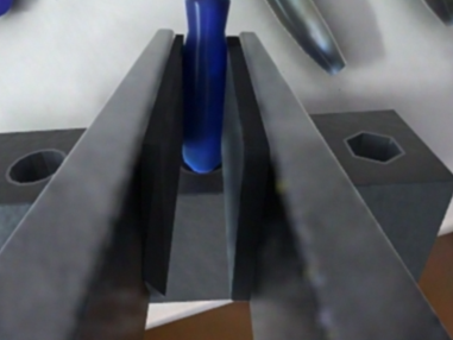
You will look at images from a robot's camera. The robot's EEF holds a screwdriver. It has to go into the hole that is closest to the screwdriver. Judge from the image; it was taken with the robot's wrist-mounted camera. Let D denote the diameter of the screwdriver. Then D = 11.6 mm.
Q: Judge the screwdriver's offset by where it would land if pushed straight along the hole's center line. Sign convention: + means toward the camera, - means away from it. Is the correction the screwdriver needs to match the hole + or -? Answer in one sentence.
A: The correction is -.
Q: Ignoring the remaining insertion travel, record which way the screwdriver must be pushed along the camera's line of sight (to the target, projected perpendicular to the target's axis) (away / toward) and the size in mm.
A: Away, 8.8 mm
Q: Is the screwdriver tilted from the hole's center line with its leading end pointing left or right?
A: left
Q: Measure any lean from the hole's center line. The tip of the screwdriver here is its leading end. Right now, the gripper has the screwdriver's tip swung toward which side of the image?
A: Left
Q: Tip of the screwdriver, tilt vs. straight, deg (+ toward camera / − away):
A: -9°
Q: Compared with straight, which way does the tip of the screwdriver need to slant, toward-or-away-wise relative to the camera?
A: Toward the camera
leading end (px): (202, 162)
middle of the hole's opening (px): (203, 156)
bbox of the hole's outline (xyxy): [177, 141, 230, 172]
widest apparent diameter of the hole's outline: 53 px
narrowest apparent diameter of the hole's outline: 31 px
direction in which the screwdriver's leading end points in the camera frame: [-0.03, 0.76, 0.65]
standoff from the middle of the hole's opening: 4.1 mm
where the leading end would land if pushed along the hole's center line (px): (203, 173)
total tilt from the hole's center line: 10°
